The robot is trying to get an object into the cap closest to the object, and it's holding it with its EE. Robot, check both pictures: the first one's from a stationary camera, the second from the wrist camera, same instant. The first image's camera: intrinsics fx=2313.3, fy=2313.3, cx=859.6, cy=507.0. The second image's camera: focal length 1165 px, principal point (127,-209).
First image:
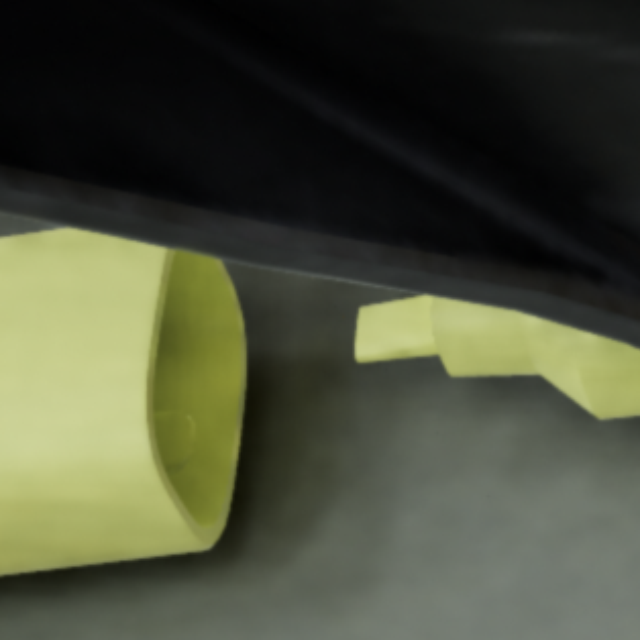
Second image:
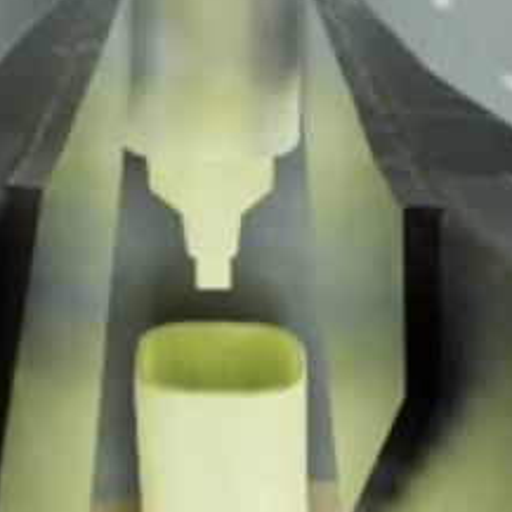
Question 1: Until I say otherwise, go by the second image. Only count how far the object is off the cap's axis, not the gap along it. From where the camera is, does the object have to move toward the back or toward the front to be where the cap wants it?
back
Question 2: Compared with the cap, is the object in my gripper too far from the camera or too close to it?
It's too close to the camera.
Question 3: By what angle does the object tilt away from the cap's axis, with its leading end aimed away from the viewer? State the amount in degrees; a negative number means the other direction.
1
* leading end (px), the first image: (359,334)
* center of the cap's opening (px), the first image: (199,378)
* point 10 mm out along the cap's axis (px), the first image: (341,359)
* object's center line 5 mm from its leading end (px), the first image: (431,324)
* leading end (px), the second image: (213,286)
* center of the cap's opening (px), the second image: (219,356)
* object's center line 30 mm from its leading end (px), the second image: (208,81)
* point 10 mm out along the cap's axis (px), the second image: (217,291)
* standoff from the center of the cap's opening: 11.8 mm
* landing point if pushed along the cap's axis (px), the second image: (215,364)
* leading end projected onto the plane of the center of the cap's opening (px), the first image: (191,357)
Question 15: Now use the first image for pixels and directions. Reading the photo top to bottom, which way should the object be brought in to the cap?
Toward the bottom
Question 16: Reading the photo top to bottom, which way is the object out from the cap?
Toward the top
